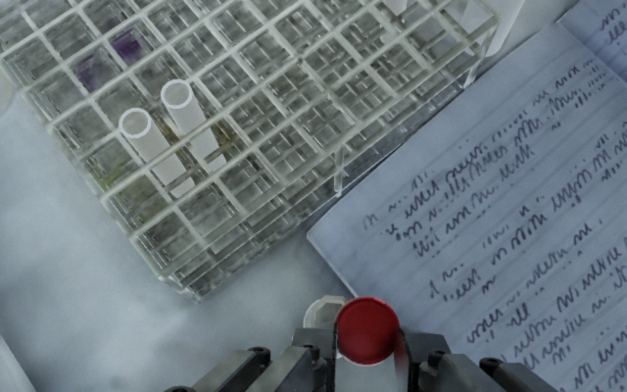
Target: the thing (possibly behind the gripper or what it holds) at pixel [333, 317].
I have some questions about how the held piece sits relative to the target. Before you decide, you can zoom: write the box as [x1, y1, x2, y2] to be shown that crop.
[290, 222, 460, 392]
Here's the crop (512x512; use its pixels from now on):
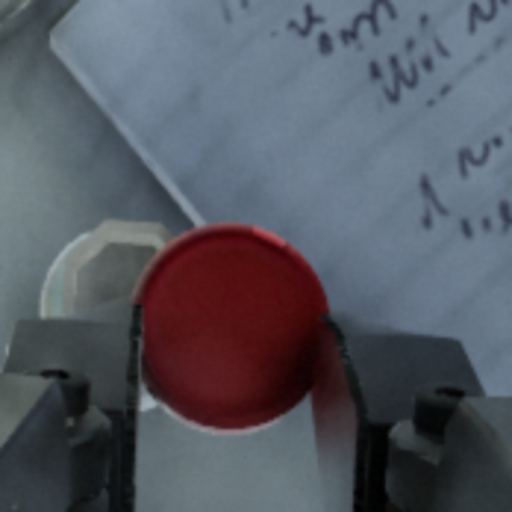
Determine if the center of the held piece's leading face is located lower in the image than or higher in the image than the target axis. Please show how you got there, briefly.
Lower end at (226, 335), target at (129, 288)
Gap along the axis ≈ 7.2 mm
Pushed straight on, it lands at (222, 341)
Its miss has a component of 52.8 px down in the image
Scale that way ≈ 8.31 px/mm
Offset = 52.8 / 8.31 = 6.4 mm
So: lower
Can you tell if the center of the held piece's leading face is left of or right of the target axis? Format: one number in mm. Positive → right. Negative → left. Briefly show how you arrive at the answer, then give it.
Lower end at (226, 335), target at (129, 288)
Gap along the axis ≈ 7.2 mm
Pushed straight on, it lands at (222, 341)
Its miss has a component of 92.1 px right
Scale that way ≈ 8.14 px/mm
Offset = 92.1 / 8.14 = 11.3 mm
So: 11.3
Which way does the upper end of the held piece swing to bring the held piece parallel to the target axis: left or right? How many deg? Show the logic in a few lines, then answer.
Lower end at (226, 335)
10 mm back along its center line: (229, 326)
If it were straight, that would be at (232, 327)
The difference has a component of 3.3 px left
At about 8.79 px/mm, that's 3.3 / 8.79 = 0.4 mm
Its upper end leans asin(0.4 / 10) = 2° that way, so its lower end points right
So: right, 2°
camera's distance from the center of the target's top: 24.2 cm
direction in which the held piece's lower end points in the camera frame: [0.05, 0.30, 0.95]
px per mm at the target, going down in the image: 8.2
